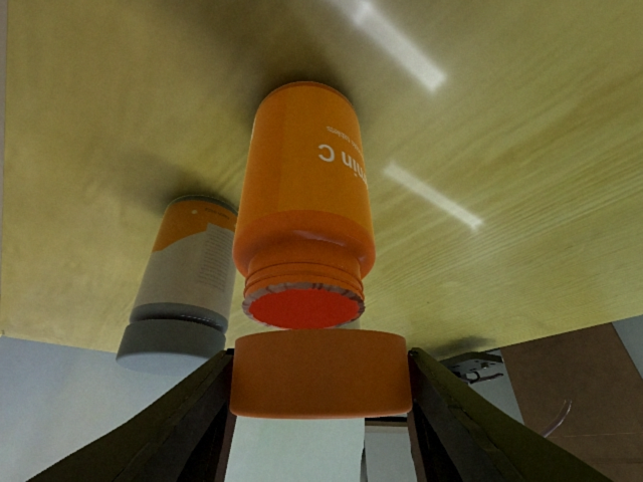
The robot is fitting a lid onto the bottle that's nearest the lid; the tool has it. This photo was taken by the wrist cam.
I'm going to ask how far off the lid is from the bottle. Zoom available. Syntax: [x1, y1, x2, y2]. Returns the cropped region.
[160, 220, 410, 470]
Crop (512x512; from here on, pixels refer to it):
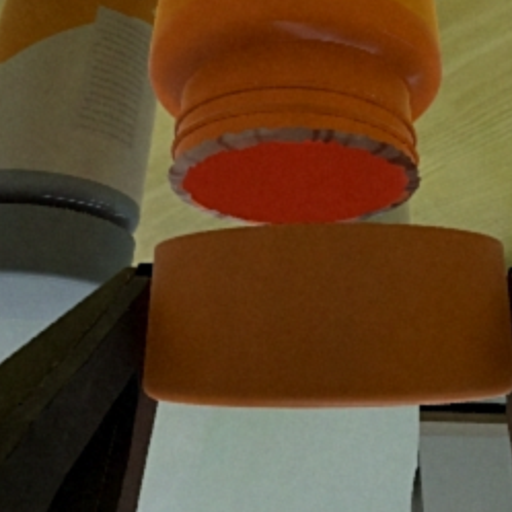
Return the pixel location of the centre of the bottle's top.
[295, 188]
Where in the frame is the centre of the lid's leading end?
[329, 249]
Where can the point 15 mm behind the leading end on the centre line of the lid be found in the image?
[330, 362]
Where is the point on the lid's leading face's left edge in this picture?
[158, 251]
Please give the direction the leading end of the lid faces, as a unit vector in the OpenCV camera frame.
[-0.01, -0.91, 0.42]
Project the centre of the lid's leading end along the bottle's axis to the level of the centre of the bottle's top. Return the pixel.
[328, 181]
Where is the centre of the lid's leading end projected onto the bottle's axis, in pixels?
[294, 256]
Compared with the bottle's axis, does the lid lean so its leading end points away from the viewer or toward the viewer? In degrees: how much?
toward, 10°
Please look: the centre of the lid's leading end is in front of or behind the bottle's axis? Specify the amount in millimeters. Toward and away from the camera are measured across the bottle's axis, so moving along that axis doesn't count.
in front, 3.0 mm
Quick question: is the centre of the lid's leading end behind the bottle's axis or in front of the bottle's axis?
in front
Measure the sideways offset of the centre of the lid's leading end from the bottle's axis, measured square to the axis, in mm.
6.0 mm
